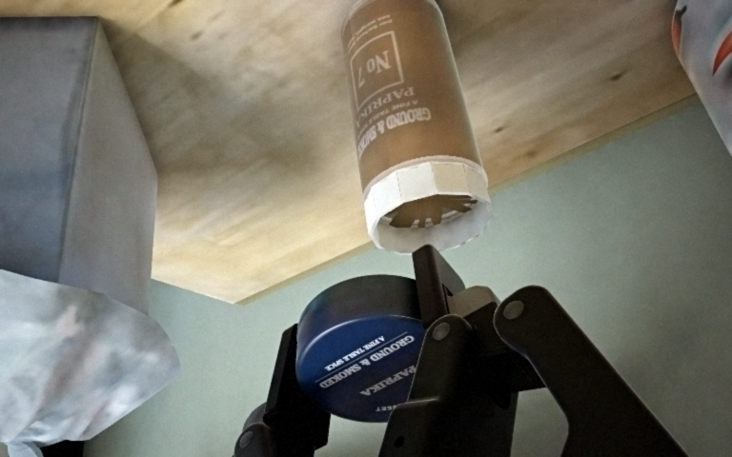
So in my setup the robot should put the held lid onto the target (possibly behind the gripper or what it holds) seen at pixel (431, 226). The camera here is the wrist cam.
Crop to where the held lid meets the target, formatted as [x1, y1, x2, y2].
[110, 37, 530, 457]
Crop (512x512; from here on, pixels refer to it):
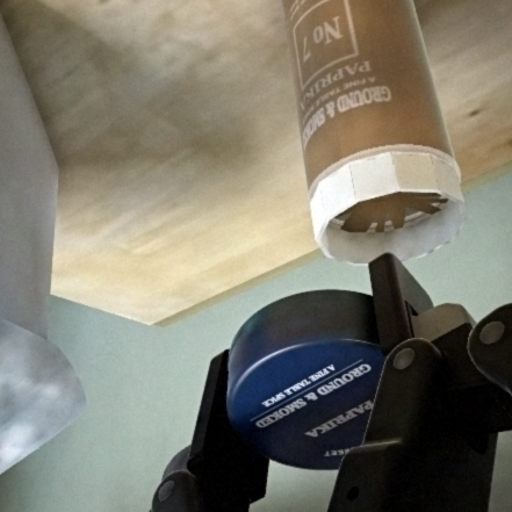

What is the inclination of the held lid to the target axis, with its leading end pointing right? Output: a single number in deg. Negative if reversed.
2

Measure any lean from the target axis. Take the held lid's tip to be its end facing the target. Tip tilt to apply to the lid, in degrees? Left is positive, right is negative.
+2°

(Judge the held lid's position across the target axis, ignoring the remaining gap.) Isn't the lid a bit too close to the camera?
Yes

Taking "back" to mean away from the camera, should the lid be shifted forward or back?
back

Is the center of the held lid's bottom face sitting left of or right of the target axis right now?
left

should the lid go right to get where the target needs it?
yes

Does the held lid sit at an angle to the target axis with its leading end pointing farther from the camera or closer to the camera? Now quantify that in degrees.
24° farther

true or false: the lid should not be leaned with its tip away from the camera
true
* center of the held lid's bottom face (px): [327, 362]
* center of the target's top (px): [392, 230]
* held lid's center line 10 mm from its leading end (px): [328, 392]
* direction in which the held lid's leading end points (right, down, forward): [-0.03, -0.60, 0.80]
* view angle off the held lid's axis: 48°
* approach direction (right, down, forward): [-0.12, -0.86, 0.49]
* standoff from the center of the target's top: 0.0387 m
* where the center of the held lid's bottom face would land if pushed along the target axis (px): [309, 235]
